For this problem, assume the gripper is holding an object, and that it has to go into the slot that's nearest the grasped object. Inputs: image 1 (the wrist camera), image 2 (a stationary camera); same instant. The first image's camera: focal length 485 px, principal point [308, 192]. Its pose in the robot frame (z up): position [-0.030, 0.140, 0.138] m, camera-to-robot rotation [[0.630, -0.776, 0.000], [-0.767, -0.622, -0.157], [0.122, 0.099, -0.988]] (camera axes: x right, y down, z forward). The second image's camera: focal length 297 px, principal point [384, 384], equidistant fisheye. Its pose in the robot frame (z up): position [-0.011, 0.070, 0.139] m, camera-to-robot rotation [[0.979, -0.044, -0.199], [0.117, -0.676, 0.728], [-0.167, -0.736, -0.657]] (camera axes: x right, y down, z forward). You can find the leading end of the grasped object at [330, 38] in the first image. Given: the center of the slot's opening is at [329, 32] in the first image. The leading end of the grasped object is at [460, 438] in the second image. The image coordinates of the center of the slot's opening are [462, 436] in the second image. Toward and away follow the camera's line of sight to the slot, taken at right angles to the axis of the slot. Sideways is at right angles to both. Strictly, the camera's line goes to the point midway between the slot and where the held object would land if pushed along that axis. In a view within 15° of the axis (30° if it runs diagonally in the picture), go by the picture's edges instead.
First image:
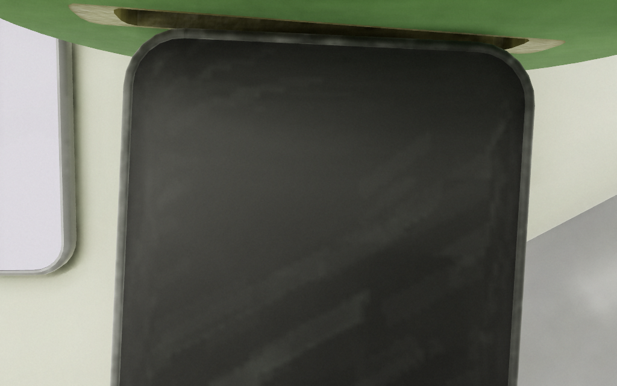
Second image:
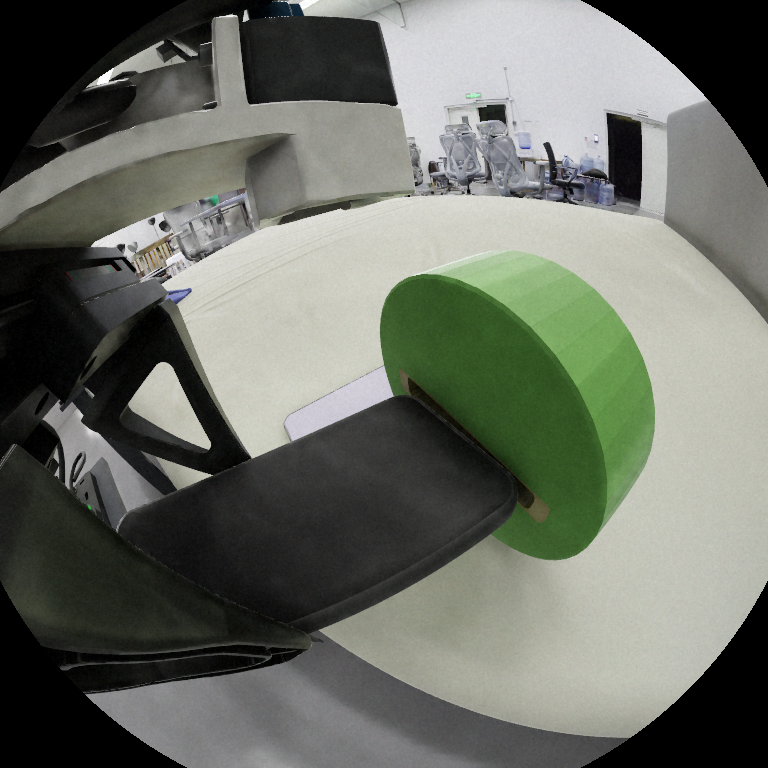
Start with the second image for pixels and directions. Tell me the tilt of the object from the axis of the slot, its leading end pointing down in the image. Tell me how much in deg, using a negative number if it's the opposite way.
3.2
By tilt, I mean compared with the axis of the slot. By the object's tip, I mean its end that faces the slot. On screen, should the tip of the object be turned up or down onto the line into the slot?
up
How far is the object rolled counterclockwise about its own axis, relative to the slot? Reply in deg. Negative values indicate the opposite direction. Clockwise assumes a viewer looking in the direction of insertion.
9.4
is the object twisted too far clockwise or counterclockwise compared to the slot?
counterclockwise
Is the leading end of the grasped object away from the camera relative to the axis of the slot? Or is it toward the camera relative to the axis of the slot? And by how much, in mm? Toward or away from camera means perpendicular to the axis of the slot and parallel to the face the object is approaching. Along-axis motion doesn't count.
toward, 0.2 mm
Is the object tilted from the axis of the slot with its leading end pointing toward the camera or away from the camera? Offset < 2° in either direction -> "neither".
away
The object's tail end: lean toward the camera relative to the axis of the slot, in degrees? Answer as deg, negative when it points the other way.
3.0
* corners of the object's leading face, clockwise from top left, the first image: [155, 22], [509, 38], [489, 53], [172, 38]
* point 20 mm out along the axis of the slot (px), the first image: [325, 138]
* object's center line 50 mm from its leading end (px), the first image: [316, 301]
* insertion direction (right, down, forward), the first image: [0.04, -0.99, -0.10]
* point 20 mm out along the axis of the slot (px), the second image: [420, 463]
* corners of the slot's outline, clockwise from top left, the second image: [406, 375], [536, 497], [527, 511], [409, 393]
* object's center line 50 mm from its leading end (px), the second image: [343, 500]
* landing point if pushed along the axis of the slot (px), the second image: [462, 436]
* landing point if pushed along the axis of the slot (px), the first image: [330, 32]
